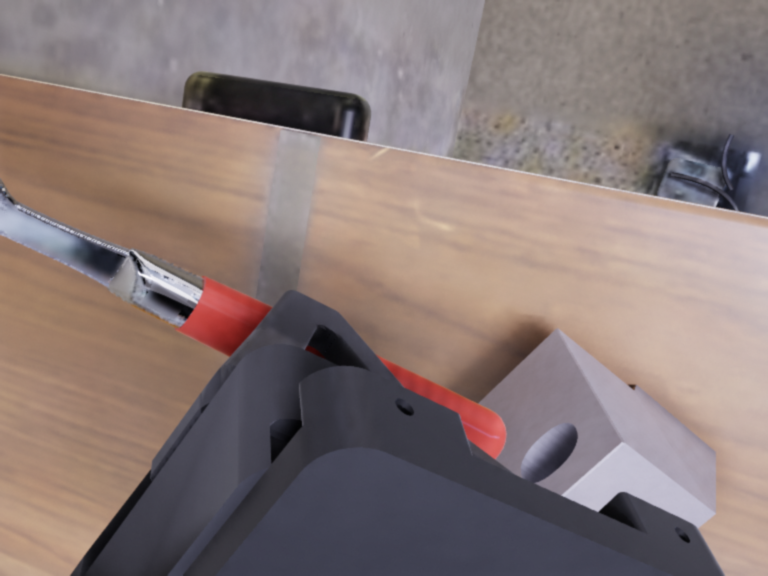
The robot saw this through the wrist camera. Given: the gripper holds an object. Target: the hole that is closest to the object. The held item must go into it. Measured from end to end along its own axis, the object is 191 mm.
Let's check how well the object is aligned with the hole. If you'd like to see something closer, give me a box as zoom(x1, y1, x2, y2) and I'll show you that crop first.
zoom(430, 336, 670, 576)
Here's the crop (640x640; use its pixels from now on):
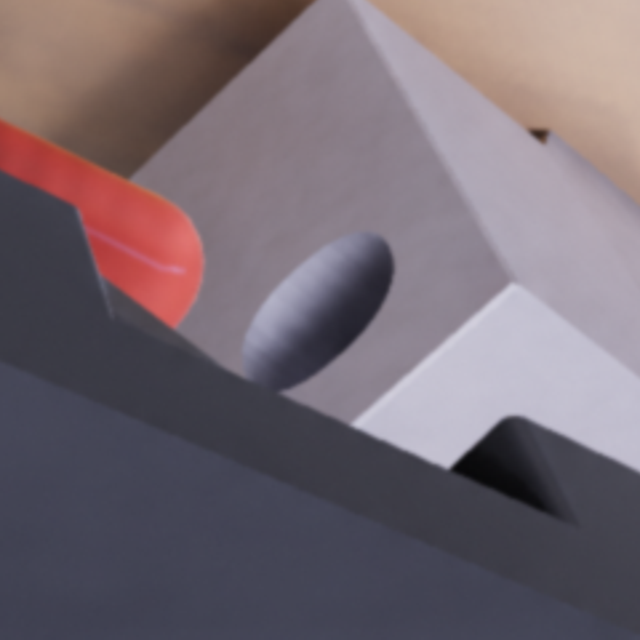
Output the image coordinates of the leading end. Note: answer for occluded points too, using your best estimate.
[170, 302]
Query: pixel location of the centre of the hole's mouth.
[316, 311]
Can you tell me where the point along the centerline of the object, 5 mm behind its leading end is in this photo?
[131, 283]
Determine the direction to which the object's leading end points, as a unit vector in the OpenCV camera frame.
[0.79, 0.44, 0.42]
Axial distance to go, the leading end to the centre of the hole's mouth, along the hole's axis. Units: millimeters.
17.4 mm
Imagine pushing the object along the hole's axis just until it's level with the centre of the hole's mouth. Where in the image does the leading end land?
[294, 390]
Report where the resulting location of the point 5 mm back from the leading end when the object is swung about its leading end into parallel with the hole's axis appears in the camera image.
[133, 276]
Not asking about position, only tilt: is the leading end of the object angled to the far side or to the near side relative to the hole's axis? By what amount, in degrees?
far side, 4°
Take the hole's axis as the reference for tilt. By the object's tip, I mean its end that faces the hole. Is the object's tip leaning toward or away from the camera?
It's leaning away from the camera.
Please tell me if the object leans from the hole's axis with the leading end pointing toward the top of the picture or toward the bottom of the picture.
up
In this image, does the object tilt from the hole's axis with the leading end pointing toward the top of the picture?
yes
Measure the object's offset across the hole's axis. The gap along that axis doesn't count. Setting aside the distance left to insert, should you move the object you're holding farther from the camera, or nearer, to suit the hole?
Farther
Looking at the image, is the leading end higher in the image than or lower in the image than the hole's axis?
lower
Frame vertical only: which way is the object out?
Toward the bottom
